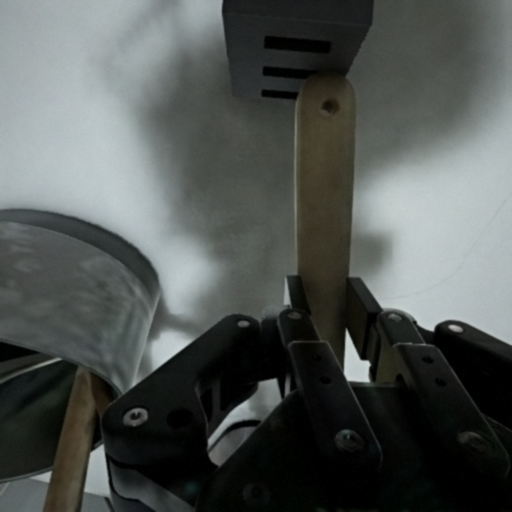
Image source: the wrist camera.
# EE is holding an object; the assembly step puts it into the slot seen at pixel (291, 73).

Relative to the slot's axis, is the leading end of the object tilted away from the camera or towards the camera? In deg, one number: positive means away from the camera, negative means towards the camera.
2
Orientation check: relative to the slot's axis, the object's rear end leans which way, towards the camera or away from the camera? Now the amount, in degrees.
2° towards
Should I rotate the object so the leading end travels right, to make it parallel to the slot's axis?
Yes
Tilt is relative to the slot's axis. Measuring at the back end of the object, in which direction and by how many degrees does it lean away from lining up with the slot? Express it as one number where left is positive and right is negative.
-3°
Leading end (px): (326, 75)
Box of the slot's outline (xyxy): [262, 66, 322, 80]
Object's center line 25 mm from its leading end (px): (325, 124)
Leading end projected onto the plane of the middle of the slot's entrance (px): (326, 73)
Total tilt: 4°
